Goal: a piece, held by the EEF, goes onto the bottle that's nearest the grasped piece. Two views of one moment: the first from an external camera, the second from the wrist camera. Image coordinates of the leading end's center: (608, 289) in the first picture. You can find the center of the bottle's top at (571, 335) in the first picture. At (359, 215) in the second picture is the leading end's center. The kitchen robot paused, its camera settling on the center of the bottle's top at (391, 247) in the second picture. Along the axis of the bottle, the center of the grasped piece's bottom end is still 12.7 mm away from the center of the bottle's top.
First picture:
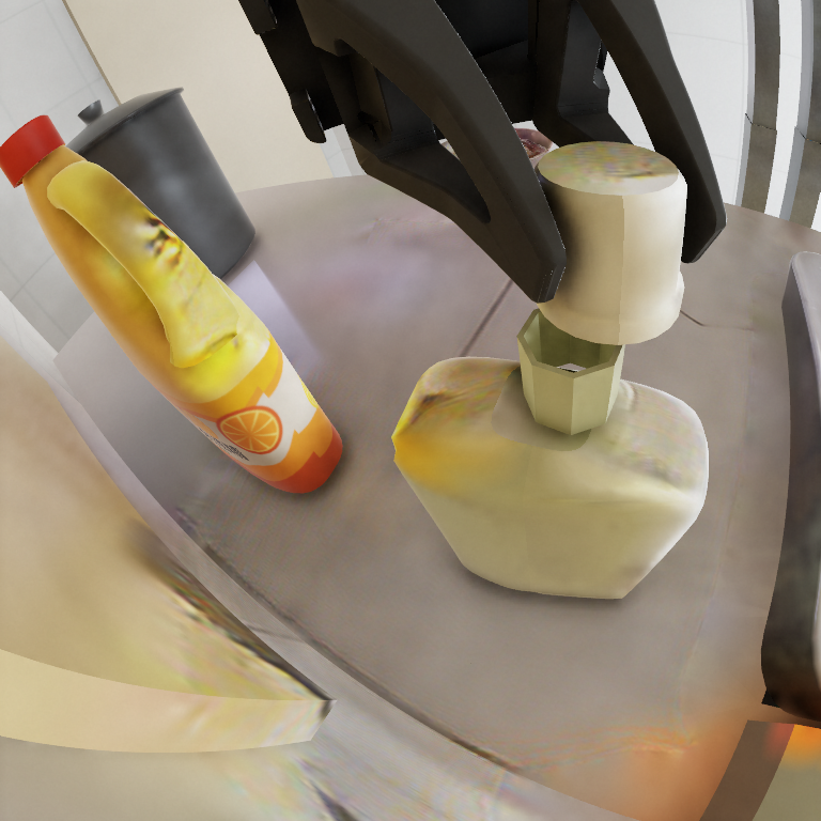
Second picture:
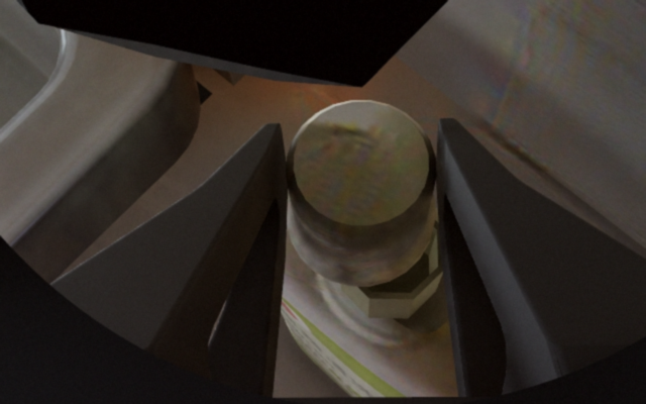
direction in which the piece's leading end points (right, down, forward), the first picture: [0.29, 0.57, 0.77]

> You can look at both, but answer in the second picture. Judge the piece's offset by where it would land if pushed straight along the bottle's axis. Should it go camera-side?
Yes.

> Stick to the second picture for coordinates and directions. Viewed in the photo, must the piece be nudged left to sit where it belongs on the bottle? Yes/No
No
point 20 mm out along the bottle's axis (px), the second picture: (395, 217)
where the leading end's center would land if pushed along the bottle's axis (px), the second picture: (360, 233)
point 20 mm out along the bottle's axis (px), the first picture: (570, 259)
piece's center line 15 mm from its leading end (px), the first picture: (609, 224)
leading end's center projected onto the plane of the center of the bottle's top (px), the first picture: (605, 335)
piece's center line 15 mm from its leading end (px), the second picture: (360, 187)

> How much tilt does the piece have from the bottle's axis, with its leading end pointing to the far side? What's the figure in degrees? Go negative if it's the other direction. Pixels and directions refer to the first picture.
1
